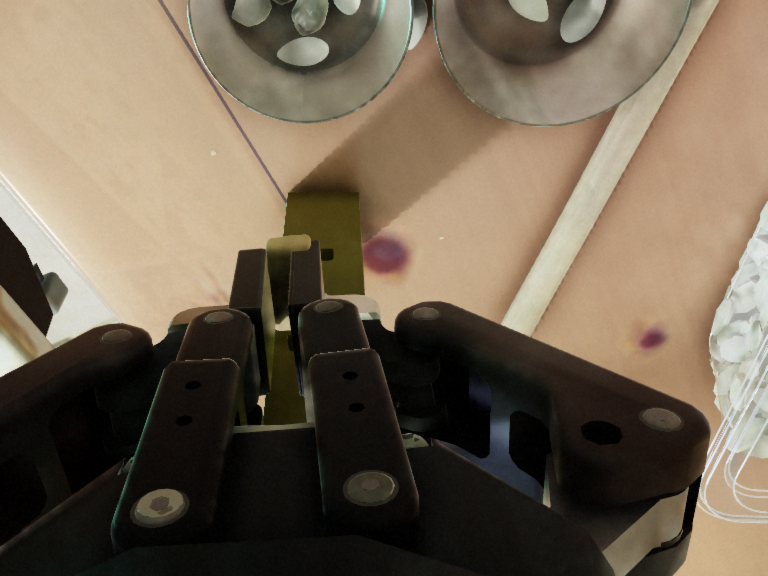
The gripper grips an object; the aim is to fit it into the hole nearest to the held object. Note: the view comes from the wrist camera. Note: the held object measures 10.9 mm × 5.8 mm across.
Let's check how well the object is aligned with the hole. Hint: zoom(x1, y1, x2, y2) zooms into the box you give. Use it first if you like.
zoom(210, 190, 410, 390)
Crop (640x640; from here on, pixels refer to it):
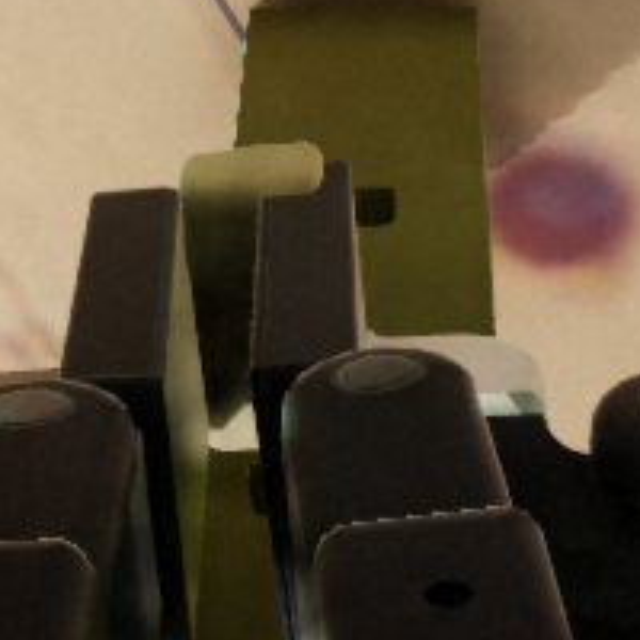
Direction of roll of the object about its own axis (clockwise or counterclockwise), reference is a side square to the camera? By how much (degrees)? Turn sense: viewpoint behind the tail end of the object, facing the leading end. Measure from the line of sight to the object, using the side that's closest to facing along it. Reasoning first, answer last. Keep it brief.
Across its leading end, its midline runs from (205, 439) to (329, 443)
Square to the camera, that would run from (204, 446) to (330, 436)
So it's rolled about 10° clockwise
Final answer: clockwise, 10°
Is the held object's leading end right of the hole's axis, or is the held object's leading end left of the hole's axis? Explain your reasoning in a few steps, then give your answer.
Leading end at (267, 441), hole at (321, 490)
Gap along the axis ≈ 5.3 mm
Pushed straight in, it lands at (270, 492)
Its miss has a component of 50.5 px left
Scale that way ≈ 12.24 px/mm
Offset = 50.5 / 12.24 = 4.1 mm
Final answer: left
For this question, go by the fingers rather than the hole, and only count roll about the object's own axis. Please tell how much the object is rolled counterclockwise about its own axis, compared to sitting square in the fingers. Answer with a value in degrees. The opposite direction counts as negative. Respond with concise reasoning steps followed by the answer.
Across its leading end, its midline runs from (205, 439) to (329, 443)
Square in the fingers, that would run from (204, 445) to (330, 437)
So it's rolled about 8° clockwise
Final answer: -8
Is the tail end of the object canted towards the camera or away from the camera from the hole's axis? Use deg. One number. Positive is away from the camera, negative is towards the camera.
-1
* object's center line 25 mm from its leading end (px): (248, 181)
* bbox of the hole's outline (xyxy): [248, 463, 395, 517]
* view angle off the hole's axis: 51°
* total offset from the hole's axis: 4.1 mm
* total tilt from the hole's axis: 1°
